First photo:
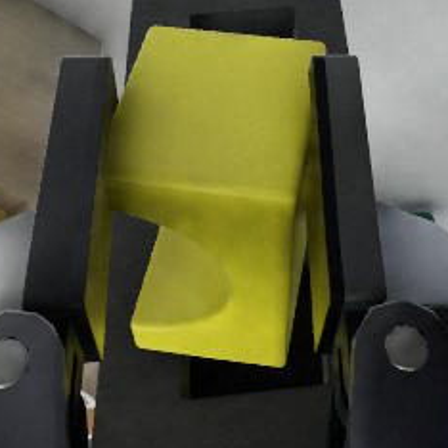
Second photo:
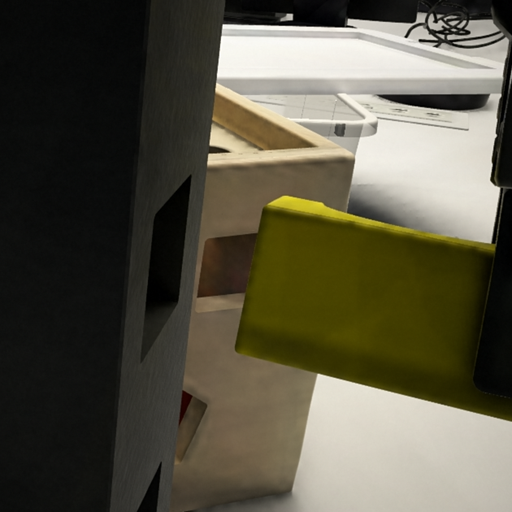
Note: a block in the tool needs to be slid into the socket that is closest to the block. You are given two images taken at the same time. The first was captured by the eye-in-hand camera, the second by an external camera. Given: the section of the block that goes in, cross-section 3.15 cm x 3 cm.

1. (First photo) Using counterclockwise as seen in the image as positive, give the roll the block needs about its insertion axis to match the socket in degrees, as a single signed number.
13
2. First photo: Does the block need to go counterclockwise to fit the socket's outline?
Yes
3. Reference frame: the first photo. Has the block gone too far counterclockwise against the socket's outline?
No
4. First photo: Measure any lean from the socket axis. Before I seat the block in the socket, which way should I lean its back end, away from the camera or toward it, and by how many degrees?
Toward the camera, by 2 degrees.
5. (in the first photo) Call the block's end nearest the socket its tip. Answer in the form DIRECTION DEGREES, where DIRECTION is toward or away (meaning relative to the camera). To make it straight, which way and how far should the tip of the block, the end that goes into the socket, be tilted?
away 2
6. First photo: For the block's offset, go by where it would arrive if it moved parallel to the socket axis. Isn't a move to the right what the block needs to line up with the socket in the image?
Yes
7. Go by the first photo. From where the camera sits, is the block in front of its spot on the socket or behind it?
in front
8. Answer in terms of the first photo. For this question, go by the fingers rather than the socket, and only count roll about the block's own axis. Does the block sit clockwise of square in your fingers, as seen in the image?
Yes
